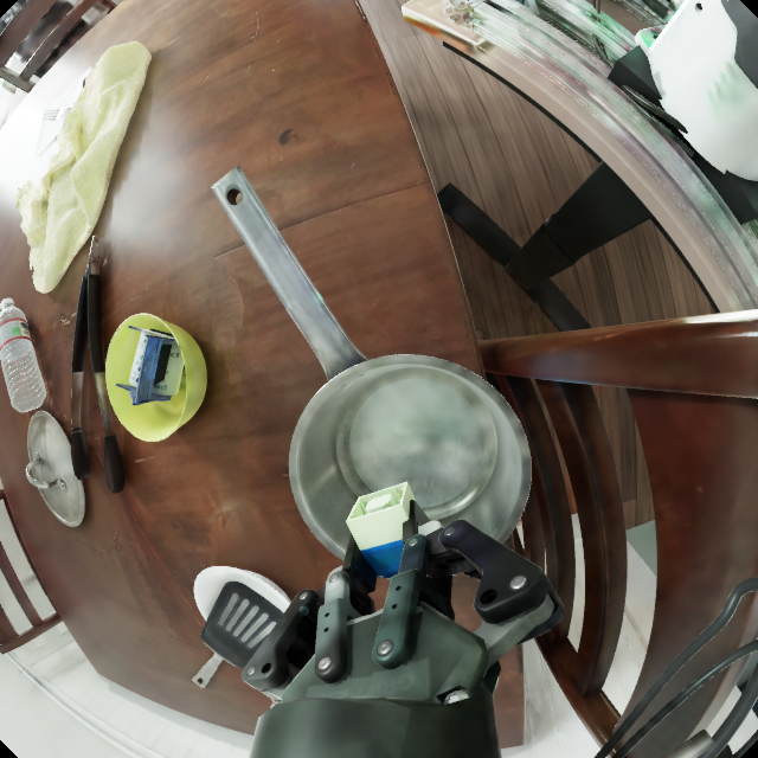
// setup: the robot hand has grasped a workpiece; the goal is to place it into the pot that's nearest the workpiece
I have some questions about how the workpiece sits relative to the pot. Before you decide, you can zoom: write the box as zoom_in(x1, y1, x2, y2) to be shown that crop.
zoom_in(170, 280, 570, 680)
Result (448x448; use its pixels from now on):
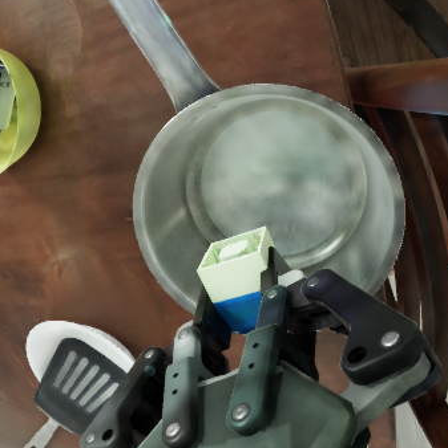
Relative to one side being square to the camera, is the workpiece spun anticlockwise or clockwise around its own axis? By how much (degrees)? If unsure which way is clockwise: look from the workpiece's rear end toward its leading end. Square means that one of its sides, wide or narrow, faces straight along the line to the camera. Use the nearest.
anticlockwise, 35°
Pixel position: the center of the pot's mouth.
(264,226)
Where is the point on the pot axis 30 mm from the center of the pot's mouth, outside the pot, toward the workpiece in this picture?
(257,249)
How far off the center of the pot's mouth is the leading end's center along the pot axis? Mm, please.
9.7 mm
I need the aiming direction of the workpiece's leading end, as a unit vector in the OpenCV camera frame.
[0.16, -0.10, 0.98]
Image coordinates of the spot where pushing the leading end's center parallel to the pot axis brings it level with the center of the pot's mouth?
(254,257)
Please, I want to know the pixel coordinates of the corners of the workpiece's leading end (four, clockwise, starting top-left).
(211,243), (266,225), (291,285), (238,300)
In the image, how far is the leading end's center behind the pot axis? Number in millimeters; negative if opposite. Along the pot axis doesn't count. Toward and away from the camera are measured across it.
20.3
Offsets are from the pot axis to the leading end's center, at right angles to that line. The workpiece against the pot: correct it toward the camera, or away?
toward the camera
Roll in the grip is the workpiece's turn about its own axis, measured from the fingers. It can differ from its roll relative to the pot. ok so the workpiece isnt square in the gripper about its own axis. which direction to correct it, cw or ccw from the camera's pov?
ccw
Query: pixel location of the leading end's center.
(251,265)
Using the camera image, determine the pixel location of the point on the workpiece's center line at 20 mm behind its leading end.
(246,283)
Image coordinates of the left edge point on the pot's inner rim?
(139,188)
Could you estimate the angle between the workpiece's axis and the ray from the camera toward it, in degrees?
28°
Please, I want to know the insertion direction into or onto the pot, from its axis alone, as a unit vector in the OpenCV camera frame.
[0.18, -0.10, 0.98]
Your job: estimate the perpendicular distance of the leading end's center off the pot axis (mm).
20.3 mm
